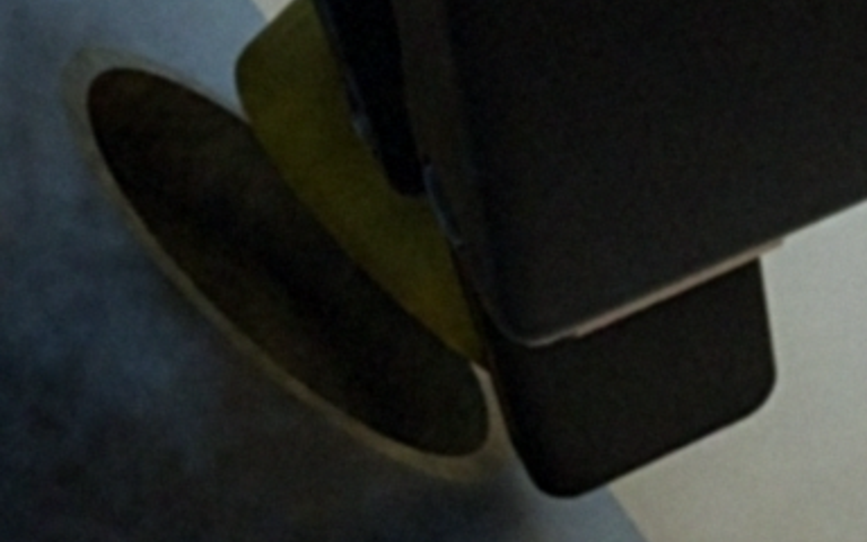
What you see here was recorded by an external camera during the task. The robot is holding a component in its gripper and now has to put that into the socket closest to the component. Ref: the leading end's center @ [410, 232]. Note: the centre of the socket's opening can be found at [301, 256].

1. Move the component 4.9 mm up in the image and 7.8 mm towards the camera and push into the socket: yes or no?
Yes. It's already straight, so go ahead.
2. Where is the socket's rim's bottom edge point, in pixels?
[487, 438]
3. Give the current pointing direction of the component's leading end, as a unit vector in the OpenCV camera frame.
[-0.73, 0.69, 0.04]
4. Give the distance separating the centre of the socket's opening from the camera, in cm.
13.2 cm
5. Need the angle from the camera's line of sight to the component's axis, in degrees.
76°
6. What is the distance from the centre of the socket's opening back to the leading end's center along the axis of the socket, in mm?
5.8 mm
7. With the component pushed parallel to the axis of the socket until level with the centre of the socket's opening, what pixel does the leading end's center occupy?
[363, 278]
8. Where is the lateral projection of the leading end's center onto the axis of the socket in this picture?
[351, 207]
